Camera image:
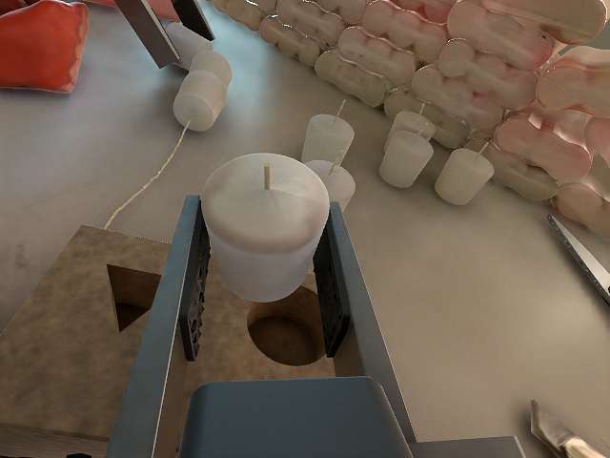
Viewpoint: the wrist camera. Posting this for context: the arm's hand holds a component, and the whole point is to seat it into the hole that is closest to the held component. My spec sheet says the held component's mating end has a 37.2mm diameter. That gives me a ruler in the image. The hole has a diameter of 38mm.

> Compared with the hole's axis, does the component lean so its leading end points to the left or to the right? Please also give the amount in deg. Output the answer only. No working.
6° right
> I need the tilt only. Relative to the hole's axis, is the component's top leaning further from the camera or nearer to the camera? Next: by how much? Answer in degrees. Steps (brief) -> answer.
Leading end at (263, 263)
50 mm back along its center line: (268, 166)
If it were straight, that would be at (293, 156)
The difference has a component of 16.2 px nearer to the camera
At about 2.11 px/mm, that's 16.2 / 2.11 = 7.7 mm
Its top leans asin(7.7 / 50) = 9° that way, so its leading end points further from the camera
=> 9° nearer
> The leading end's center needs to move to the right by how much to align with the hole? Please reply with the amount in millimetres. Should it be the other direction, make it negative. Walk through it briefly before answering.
Leading end at (263, 263), hole at (292, 321)
Gap along the axis ≈ 24.1 mm
Pushed straight in, it lands at (254, 297)
Its miss has a component of 43.5 px to the left
Scale that way ≈ 2.36 px/mm
Offset = 43.5 / 2.36 = 18.4 mm
=> 18.4
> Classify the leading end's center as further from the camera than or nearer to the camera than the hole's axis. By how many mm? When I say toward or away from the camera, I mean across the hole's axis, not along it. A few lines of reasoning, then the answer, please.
Leading end at (263, 263), hole at (292, 321)
Gap along the axis ≈ 24.1 mm
Pushed straight in, it lands at (254, 297)
Its miss has a component of 9.1 px further from the camera
Scale that way ≈ 2.05 px/mm
Offset = 9.1 / 2.05 = 4.4 mm
=> 4.4 mm further
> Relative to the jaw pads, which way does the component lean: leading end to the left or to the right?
right
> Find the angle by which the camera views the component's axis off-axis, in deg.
31
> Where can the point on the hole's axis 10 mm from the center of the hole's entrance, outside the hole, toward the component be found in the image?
(297, 308)
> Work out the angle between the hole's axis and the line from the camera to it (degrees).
32
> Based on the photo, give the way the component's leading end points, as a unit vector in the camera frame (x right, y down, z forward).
[-0.12, 0.60, 0.79]
